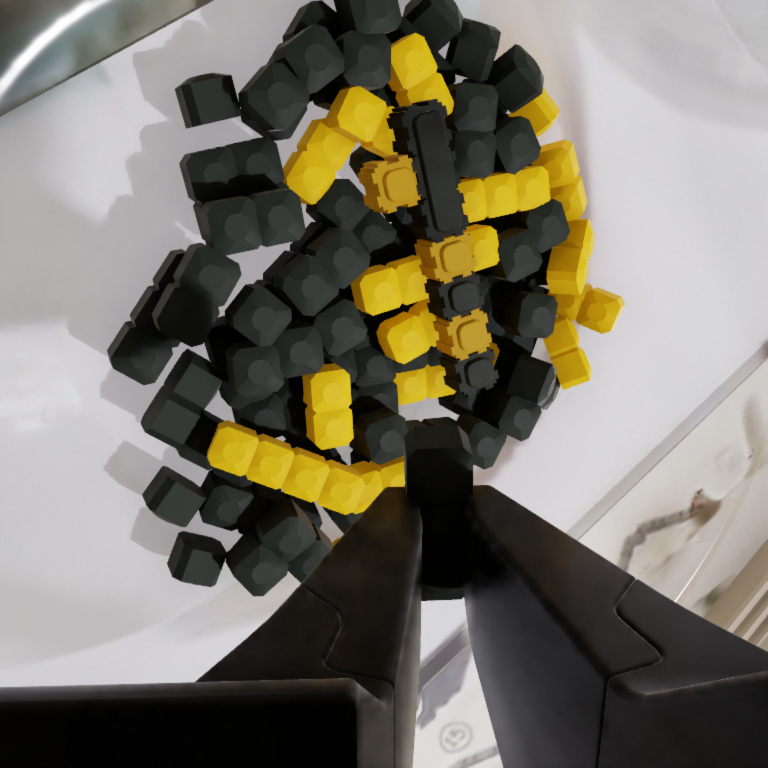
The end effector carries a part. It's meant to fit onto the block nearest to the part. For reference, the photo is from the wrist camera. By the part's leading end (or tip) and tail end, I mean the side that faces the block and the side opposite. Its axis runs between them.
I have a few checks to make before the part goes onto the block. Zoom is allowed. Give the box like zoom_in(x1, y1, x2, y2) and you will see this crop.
zoom_in(180, 260, 550, 630)
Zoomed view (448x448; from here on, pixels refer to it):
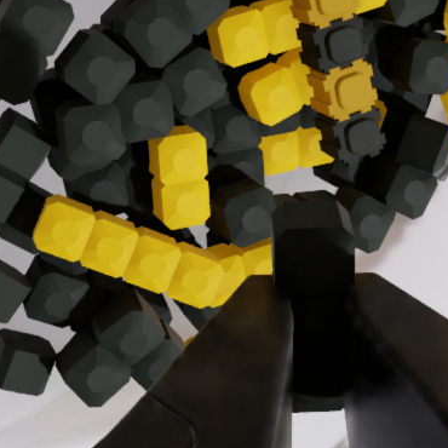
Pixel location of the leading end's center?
(309, 292)
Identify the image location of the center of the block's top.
(186, 183)
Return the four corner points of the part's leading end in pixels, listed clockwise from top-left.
(270, 202), (347, 199), (345, 376), (273, 378)
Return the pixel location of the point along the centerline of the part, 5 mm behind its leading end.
(313, 316)
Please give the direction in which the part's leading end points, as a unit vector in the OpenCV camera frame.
[-0.03, -0.38, 0.92]
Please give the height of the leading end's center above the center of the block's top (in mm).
39.6 mm
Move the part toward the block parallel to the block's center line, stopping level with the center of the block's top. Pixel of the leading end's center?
(189, 197)
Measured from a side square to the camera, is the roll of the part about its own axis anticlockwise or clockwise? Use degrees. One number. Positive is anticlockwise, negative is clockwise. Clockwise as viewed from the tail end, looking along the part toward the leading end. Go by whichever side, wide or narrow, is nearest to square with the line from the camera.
-8
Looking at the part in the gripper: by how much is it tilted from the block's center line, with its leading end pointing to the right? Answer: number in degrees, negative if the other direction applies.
+21
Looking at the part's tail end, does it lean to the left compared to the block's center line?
Yes
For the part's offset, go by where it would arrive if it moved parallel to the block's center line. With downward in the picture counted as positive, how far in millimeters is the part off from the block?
+2.2 mm
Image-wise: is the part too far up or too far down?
Too far down
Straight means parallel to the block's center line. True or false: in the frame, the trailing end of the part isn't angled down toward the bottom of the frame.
False
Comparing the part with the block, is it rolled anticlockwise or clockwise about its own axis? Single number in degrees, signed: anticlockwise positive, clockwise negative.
0
